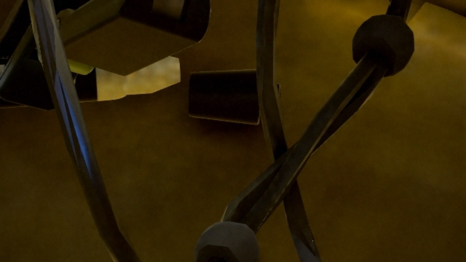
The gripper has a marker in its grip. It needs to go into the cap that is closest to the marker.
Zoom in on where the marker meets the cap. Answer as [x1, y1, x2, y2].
[50, 0, 240, 190]
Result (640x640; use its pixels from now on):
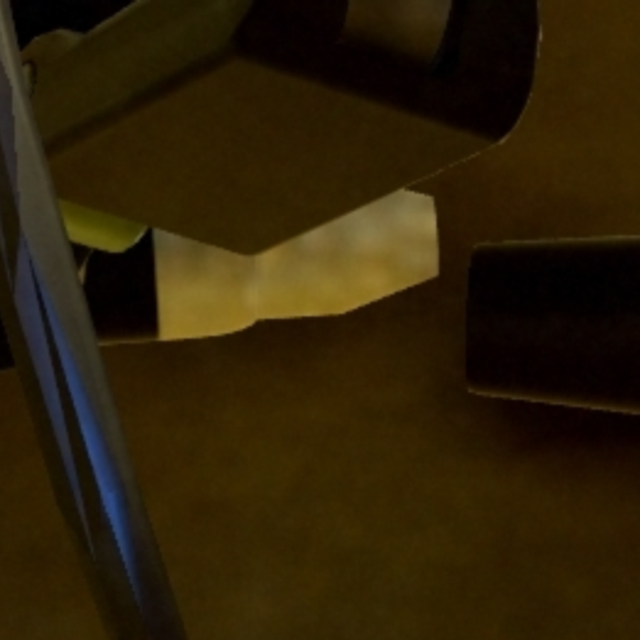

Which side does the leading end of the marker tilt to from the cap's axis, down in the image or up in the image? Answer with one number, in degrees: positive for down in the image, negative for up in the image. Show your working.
Leading end at [434, 236]
30 mm back along its center line: [138, 256]
If it were straight, that would be at [140, 225]
The difference has a component of 31.2 px down in the image
At about 9.88 px/mm, that's 31.2 / 9.88 = 3.2 mm
Its tail end leans asin(3.2 / 30) = 6° that way, so its leading end points up in the image
So: -6

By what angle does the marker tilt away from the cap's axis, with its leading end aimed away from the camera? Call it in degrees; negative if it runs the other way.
8

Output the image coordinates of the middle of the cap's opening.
[474, 318]

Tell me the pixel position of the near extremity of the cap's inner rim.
[468, 318]

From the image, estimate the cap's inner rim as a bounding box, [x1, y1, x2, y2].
[468, 246, 479, 389]

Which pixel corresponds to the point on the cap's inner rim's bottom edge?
[471, 390]

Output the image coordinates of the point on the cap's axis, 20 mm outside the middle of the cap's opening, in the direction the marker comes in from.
[278, 310]

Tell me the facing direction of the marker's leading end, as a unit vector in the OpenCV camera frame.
[0.99, -0.07, 0.09]

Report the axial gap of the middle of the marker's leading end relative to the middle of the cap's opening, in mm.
4.3 mm

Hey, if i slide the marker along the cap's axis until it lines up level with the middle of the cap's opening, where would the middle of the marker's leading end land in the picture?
[476, 237]
